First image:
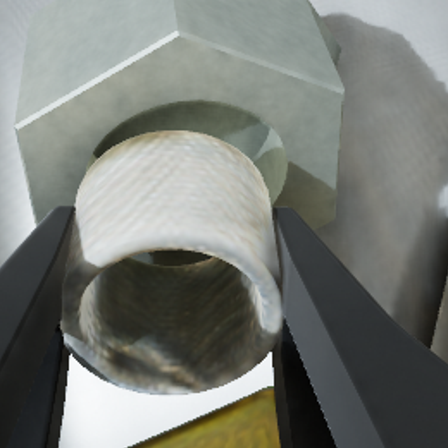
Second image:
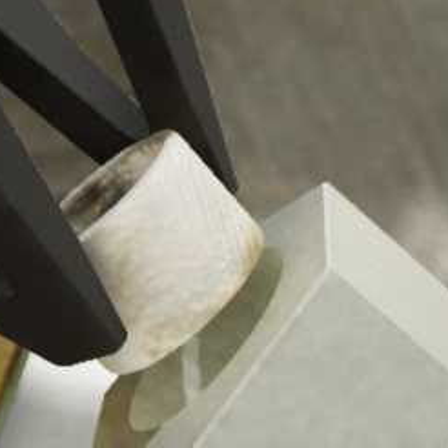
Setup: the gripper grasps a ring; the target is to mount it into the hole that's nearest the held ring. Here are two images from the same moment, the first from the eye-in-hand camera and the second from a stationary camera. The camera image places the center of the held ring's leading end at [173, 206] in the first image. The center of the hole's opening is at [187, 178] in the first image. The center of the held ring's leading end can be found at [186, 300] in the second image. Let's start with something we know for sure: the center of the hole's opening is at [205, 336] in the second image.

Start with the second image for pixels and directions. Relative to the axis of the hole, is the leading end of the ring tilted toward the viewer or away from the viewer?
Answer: Away

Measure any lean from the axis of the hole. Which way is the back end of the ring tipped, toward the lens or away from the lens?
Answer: Toward the lens

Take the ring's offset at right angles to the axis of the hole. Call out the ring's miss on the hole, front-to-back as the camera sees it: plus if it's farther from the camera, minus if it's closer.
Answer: +1.8 mm

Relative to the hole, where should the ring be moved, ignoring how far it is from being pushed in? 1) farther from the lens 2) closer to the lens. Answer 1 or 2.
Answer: 2
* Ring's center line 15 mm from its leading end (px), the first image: [172, 287]
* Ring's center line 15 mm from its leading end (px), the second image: [118, 224]
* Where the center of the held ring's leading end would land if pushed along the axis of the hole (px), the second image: [212, 322]

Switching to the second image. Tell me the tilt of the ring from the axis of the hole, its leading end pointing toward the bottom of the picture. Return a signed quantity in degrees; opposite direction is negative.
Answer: 8

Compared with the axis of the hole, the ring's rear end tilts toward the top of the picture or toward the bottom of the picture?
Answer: Up
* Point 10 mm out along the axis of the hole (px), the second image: [153, 292]
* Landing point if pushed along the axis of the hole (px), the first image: [170, 181]

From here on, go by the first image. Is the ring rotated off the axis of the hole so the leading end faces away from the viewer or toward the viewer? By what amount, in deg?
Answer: Away, 6°

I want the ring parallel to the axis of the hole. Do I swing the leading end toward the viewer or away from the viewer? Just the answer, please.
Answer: Toward

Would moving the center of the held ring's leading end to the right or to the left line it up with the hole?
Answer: Right

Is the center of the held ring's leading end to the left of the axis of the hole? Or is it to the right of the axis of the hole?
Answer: Left
